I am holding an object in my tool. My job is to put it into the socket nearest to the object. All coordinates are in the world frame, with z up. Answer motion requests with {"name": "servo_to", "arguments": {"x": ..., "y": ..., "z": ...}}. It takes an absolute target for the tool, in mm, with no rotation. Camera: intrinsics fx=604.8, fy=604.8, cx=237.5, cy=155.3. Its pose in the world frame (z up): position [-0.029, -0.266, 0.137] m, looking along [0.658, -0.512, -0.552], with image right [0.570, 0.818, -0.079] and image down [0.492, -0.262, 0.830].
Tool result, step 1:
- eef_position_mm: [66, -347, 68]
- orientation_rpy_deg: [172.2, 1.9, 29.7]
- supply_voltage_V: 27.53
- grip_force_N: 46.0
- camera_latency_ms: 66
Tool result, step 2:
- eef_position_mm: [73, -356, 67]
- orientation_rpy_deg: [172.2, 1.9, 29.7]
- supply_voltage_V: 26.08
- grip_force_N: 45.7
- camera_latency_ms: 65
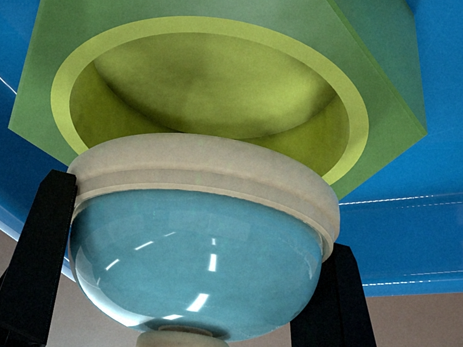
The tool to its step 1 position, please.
{"name": "servo_to", "arguments": {"x": 66, "y": -347, "z": 68}}
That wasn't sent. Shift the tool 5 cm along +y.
{"name": "servo_to", "arguments": {"x": 73, "y": -306, "z": 67}}
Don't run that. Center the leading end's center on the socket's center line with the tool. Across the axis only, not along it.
{"name": "servo_to", "arguments": {"x": 69, "y": -354, "z": 67}}
